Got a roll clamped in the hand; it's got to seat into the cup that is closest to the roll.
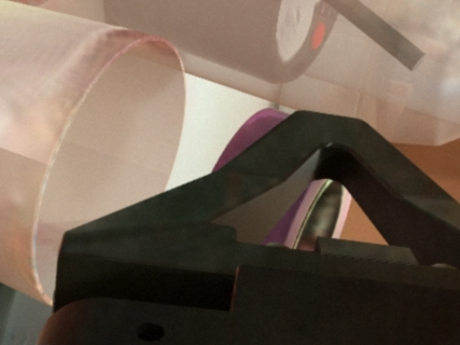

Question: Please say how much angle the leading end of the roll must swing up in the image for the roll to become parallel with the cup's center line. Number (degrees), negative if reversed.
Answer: -2
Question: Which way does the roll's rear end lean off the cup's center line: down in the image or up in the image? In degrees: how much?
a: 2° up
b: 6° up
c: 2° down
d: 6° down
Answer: c
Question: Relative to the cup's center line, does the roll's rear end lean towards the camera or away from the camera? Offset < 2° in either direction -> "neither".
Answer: neither
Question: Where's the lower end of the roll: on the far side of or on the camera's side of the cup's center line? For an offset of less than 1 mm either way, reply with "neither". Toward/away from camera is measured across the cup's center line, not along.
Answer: Far side
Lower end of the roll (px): (233, 212)
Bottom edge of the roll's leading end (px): (190, 319)
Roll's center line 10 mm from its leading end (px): (280, 230)
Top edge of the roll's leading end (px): (274, 109)
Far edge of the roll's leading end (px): (262, 222)
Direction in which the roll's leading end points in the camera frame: [-0.93, -0.31, 0.21]
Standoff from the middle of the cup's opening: 24 mm
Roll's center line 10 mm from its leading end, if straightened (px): (281, 228)
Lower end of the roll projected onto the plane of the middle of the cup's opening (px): (122, 173)
